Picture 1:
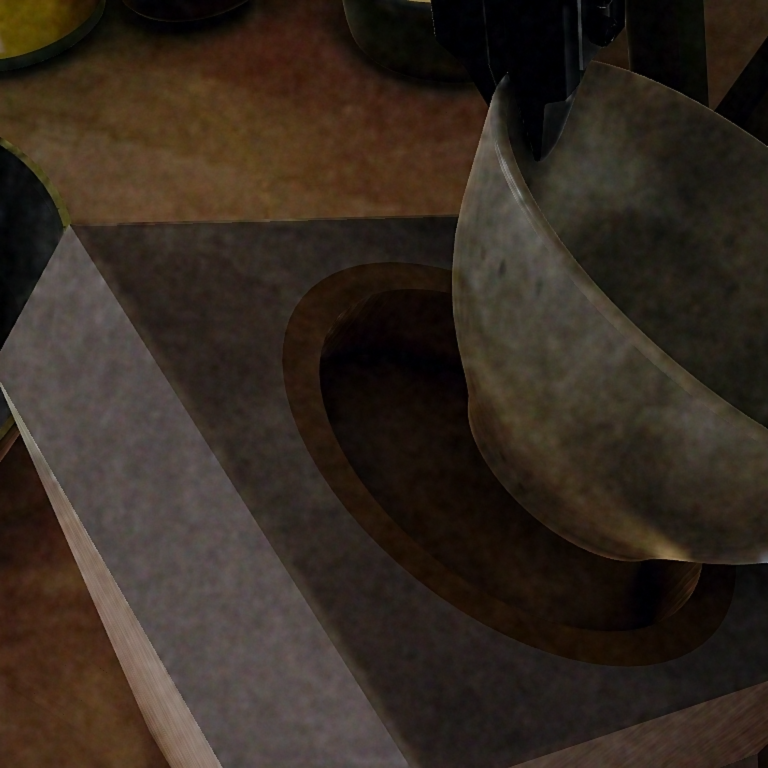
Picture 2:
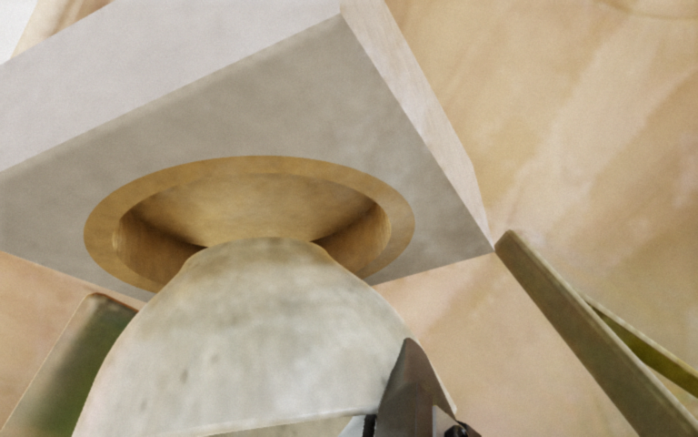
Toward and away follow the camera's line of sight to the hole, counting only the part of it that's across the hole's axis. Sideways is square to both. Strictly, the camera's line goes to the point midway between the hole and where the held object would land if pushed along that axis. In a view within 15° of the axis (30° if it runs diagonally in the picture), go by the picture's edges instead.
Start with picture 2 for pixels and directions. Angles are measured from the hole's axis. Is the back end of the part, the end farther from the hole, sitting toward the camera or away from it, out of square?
Away from it

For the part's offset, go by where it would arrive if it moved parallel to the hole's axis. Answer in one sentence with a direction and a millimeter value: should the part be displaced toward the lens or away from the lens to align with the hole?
It should be displaced 11 mm toward the lens.

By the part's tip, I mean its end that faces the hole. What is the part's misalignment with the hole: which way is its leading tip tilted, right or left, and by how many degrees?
Left, 2 degrees

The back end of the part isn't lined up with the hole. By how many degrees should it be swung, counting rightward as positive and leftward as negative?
-2°

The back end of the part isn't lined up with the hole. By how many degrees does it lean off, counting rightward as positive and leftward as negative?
+2°
